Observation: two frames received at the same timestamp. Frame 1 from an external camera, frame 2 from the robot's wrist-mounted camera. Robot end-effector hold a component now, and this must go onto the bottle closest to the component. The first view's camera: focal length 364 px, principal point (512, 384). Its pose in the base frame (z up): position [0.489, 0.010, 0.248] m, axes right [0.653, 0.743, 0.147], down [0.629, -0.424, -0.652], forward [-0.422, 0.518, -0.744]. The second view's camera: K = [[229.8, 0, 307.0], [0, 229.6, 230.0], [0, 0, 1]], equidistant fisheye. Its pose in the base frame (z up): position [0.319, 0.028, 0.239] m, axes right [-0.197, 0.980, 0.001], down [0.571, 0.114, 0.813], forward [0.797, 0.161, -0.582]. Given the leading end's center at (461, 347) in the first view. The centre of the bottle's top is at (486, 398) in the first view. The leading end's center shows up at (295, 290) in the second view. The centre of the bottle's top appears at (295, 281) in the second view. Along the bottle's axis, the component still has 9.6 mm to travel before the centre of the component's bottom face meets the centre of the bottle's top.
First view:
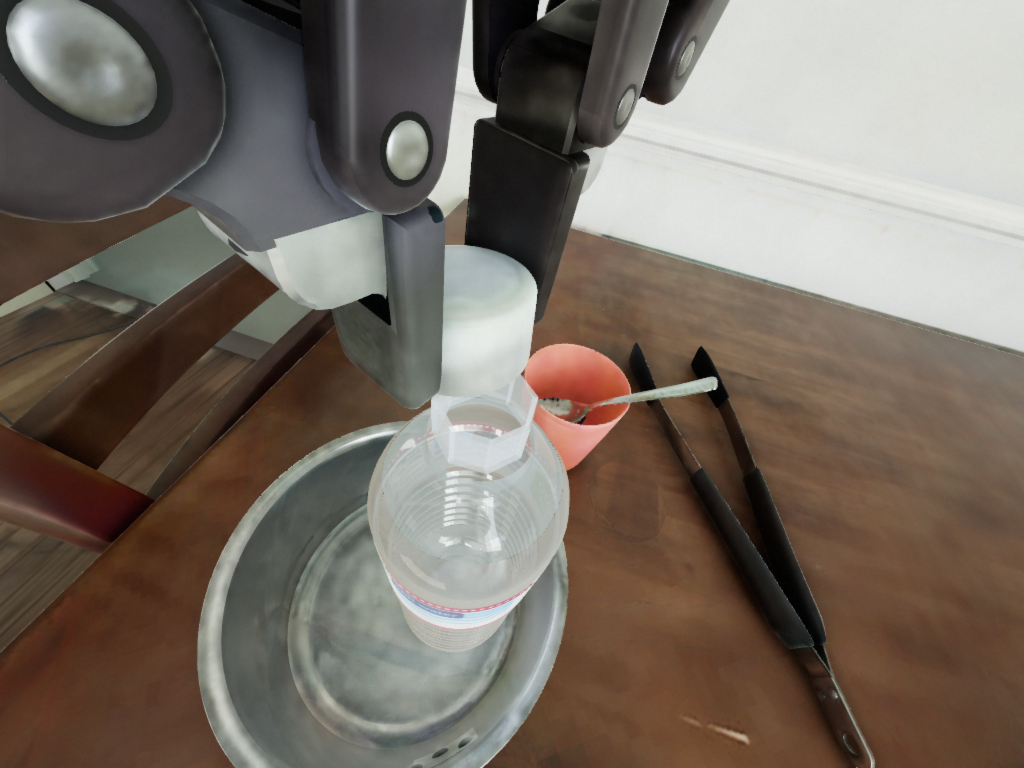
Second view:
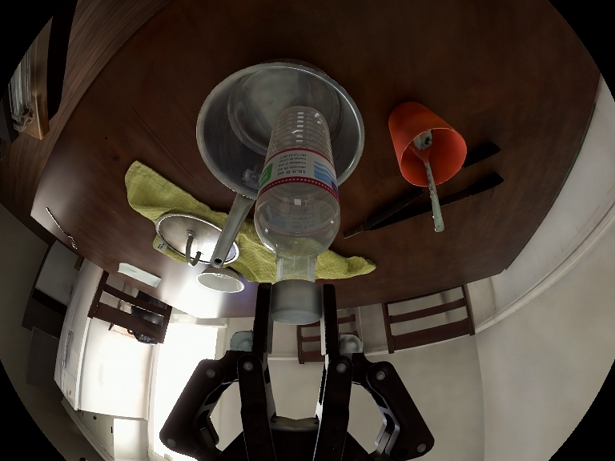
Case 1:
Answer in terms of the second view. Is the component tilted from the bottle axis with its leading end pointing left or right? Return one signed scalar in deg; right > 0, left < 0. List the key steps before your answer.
Leading end at (295, 290)
10 mm back along its center line: (295, 306)
If it were straight, that would be at (295, 307)
The difference has a component of 0.0 px right
At about 1.8 px/mm, that's 0.0 / 1.8 = 0.0 mm
Its rear end leans asin(0.0 / 10) = 0° that way
Final answer: 0
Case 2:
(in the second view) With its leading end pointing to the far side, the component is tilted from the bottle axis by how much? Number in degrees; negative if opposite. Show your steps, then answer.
If it were straight, the component would be seen about 70° from end-on
It's seen about 65° from end-on
Its rear end leans 70 - 65 = 5° to the near side, so its leading end points to the far side
Final answer: +5
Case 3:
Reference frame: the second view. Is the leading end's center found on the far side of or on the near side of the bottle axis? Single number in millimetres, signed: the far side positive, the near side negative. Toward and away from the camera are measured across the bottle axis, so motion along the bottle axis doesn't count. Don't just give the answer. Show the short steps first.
The second view: leading end at (295, 290), bottle at (295, 281)
The first view: leading end at (461, 347), bottle at (486, 398)
Let g be the gap along the axis, d the offset away from the second view's camera, and s the offset to the right in the second view
s ≈ 0.3 mm
In the second view it looks 5.3 mm out along the axis: 0.92 g + 0.39 d = 5.3
In the first view it looks -7.1 mm across the axis (right is positive): 0.81 d + 0.59 s = -7.1
Solving: g = 9.6 mm, d = -9.0 mm
Final answer: -9.0
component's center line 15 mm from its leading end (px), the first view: (460, 286)
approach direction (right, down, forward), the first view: [-0.15, 0.65, 0.74]
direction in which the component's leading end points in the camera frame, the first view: [-0.09, 0.70, 0.71]
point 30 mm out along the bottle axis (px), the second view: (294, 328)
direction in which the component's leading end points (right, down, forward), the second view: [-0.01, -0.76, 0.65]
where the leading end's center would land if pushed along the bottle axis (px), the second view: (296, 275)
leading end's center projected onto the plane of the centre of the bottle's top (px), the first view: (459, 376)
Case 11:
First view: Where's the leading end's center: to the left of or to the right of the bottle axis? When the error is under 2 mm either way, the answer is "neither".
left
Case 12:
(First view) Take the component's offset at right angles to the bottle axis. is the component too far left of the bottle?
yes
